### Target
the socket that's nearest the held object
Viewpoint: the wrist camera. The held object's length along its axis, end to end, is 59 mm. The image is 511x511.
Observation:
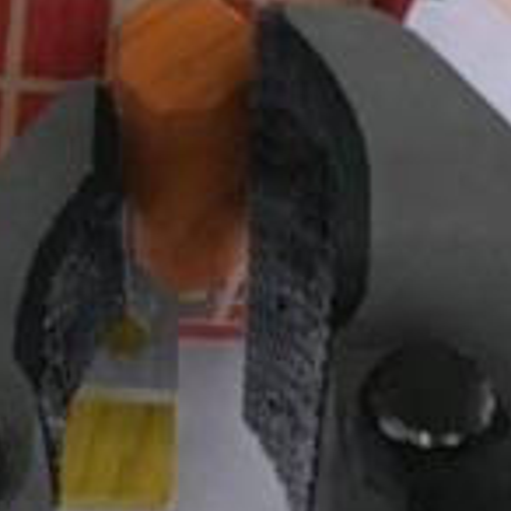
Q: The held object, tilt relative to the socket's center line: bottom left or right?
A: right
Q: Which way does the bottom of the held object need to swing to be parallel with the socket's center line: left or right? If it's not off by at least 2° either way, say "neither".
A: left
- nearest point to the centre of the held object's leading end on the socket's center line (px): [129, 289]
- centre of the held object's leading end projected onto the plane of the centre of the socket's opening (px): [182, 326]
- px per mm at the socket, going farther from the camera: 6.7
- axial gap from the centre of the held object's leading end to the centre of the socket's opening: 16.6 mm
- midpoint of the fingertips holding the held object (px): [187, 93]
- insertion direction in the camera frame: [-0.08, 0.43, 0.90]
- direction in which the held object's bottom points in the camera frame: [0.02, 0.47, 0.88]
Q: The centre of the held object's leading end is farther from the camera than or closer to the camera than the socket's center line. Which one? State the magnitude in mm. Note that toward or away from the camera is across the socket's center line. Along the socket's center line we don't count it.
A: farther, 1.9 mm
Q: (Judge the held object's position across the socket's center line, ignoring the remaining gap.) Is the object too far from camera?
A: Yes
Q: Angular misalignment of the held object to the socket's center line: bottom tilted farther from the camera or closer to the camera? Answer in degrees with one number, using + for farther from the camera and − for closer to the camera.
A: -1
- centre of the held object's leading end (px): [192, 289]
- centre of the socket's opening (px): [123, 327]
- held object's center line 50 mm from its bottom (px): [185, 97]
